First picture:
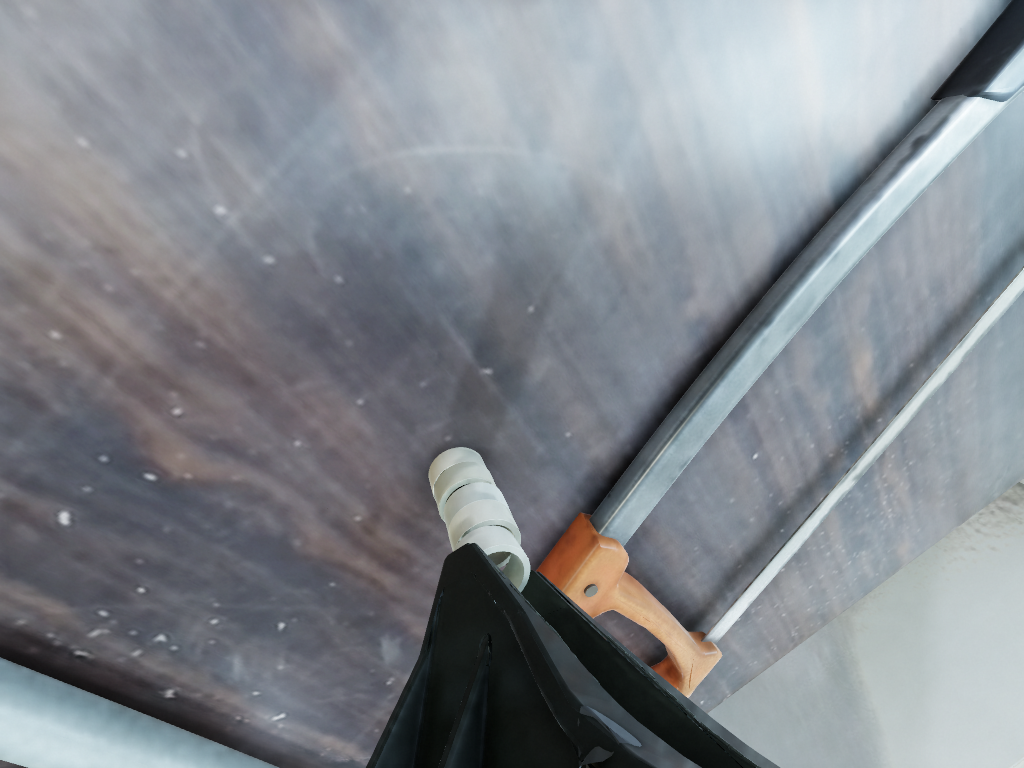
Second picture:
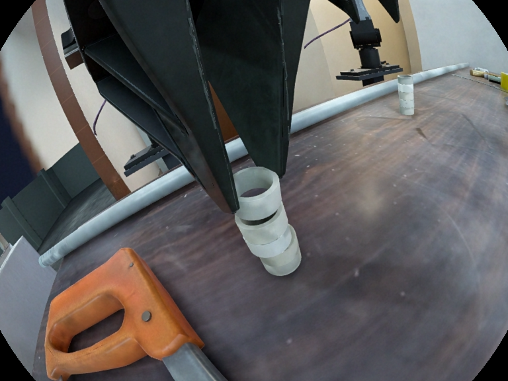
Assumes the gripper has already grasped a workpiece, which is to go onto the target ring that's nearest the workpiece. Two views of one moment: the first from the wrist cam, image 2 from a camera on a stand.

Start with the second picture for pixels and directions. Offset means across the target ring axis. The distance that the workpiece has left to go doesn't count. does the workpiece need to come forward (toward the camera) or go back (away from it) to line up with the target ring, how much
forward, 2.1 mm
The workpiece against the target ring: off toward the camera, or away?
away
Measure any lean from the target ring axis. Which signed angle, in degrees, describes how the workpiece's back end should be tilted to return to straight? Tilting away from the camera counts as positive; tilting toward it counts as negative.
+7°
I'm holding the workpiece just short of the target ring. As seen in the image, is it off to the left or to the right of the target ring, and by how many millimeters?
To the right, 0.6 mm
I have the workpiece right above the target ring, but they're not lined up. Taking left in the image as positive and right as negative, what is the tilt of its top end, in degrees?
-6°
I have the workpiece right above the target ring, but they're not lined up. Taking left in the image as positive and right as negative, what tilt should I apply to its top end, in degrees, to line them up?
6°
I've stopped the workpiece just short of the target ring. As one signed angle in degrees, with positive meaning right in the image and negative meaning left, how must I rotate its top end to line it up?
-6°
